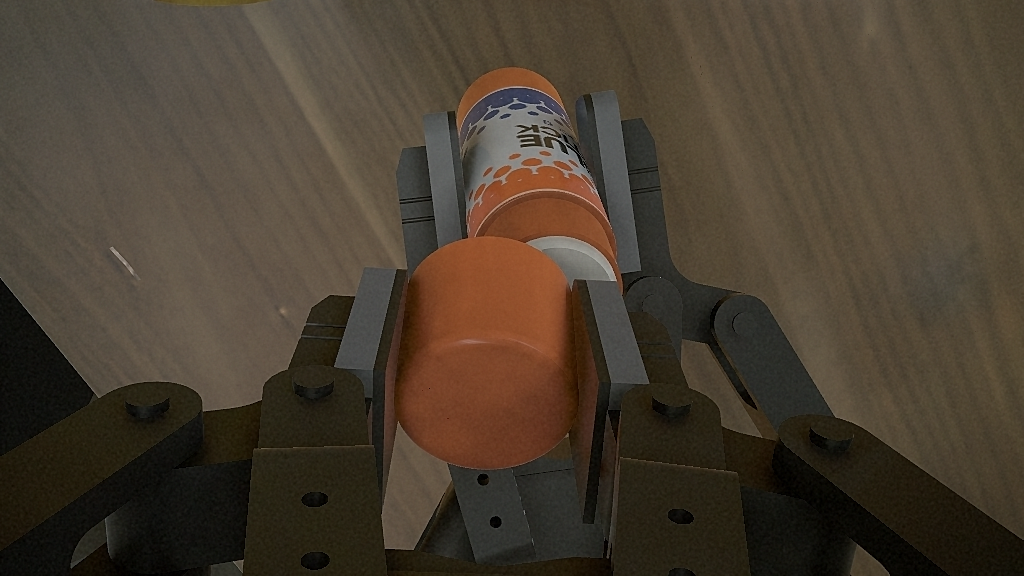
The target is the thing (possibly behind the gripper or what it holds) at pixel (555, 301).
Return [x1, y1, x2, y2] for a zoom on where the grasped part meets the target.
[310, 80, 720, 490]
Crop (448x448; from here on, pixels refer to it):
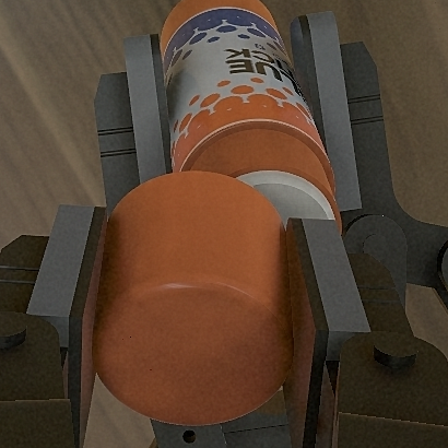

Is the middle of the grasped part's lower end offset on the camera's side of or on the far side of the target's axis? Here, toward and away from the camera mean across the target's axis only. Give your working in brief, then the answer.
Leading end at (195, 245), target at (267, 242)
Gap along the axis ≈ 8.6 mm
Pushed straight on, it lands at (191, 219)
Its miss has a component of 38.2 px towards the camera
Scale that way ≈ 5.57 px/mm
Offset = 38.2 / 5.57 = 6.9 mm
So: Camera's side

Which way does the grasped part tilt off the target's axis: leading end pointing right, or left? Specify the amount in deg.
Right, 7 degrees

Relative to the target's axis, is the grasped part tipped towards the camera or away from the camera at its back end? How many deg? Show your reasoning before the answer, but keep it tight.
If it were straight, the grasped part would be seen about 29° from end-on
It's seen about 38° from end-on
Its back end leans 38 - 29 = 9° away from the camera, so its leading end points towards the camera
So: Away, 9 degrees
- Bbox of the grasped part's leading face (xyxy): [104, 170, 286, 314]
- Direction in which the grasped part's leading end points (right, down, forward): [0.00, -0.60, 0.80]
